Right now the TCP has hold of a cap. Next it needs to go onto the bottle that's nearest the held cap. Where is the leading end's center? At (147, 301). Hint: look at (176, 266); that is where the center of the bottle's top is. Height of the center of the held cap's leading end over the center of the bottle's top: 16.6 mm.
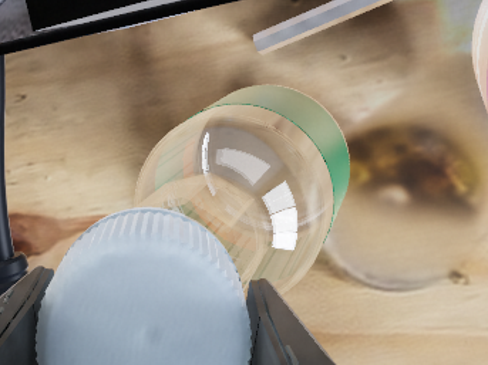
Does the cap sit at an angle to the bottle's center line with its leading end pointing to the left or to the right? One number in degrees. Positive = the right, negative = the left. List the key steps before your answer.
Leading end at (147, 301)
20 mm back along its center line: (142, 338)
If it were straight, that would be at (105, 351)
The difference has a component of 36.0 px to the right
At about 6.52 px/mm, that's 36.0 / 6.52 = 5.5 mm
Its tail end leans asin(5.5 / 20) = 16° that way, so its leading end points to the left
Final answer: -16
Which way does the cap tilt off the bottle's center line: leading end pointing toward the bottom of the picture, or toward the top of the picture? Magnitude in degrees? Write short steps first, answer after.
Leading end at (147, 301)
20 mm back along its center line: (142, 338)
If it were straight, that would be at (105, 351)
The difference has a component of 15.8 px toward the top of the picture
At about 6.64 px/mm, that's 15.8 / 6.64 = 2.4 mm
Its tail end leans asin(2.4 / 20) = 7° that way, so its leading end points toward the bottom of the picture
Final answer: 7° down
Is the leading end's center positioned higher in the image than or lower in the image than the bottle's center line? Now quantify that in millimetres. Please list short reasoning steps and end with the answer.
Leading end at (147, 301), bottle at (176, 266)
Gap along the axis ≈ 16.6 mm
Pushed straight on, it lands at (175, 268)
Its miss has a component of 2.3 px toward the bottom of the picture
Scale that way ≈ 5.24 px/mm
Offset = 2.3 / 5.24 = 0.4 mm
Final answer: 0.4 mm lower
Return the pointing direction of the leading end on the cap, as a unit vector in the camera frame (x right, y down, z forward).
[0.04, 0.05, 1.00]
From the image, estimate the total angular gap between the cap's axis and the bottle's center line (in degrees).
18
